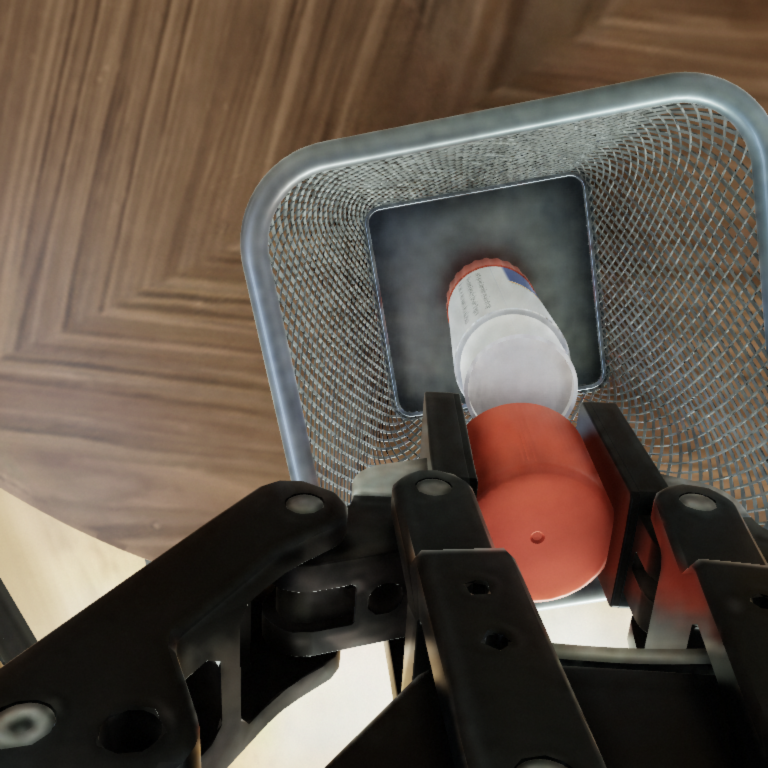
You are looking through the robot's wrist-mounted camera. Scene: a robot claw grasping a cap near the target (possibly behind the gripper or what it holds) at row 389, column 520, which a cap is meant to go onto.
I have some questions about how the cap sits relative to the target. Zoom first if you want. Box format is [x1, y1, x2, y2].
[380, 250, 720, 590]
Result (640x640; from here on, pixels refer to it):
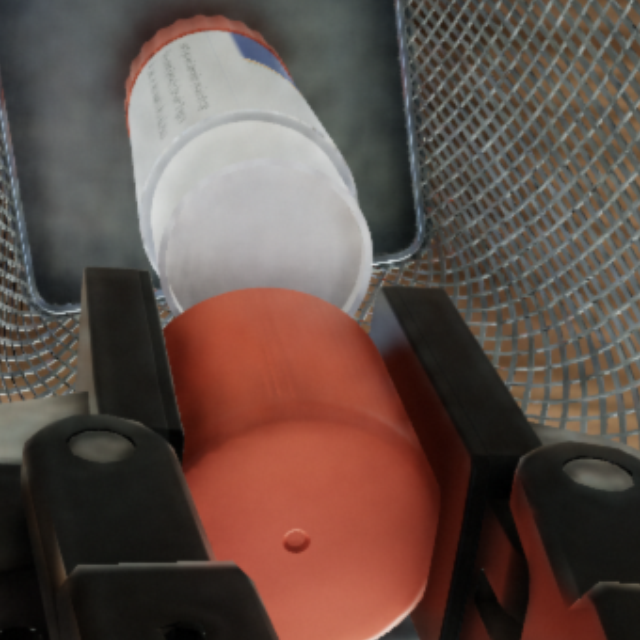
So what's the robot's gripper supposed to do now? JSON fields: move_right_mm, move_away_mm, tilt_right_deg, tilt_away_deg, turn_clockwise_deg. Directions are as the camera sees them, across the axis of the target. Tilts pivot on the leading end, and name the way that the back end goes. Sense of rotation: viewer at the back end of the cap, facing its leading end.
{"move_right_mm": 5.2, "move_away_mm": -10.3, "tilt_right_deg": 0, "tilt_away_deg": -6, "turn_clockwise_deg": 0}
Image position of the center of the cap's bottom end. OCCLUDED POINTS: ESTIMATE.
x=257, y=406
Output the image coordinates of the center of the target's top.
x=264, y=262
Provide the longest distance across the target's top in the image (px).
216 px
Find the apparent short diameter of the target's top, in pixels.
202 px
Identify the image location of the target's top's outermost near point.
x=233, y=162
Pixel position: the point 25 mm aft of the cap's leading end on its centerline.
x=295, y=536
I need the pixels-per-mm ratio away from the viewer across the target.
8.9
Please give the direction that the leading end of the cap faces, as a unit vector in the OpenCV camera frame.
[0.01, -0.37, 0.93]
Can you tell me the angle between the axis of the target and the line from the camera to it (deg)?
17°
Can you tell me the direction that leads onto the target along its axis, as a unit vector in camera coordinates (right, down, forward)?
[0.05, -0.28, 0.96]
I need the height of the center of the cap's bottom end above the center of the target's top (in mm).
13.5 mm
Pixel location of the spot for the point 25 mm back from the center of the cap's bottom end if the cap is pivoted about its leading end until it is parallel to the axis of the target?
x=286, y=512
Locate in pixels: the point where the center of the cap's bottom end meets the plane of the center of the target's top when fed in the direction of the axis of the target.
x=245, y=361
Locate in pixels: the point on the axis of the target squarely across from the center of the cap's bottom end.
x=278, y=300
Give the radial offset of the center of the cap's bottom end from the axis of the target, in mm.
11.6 mm
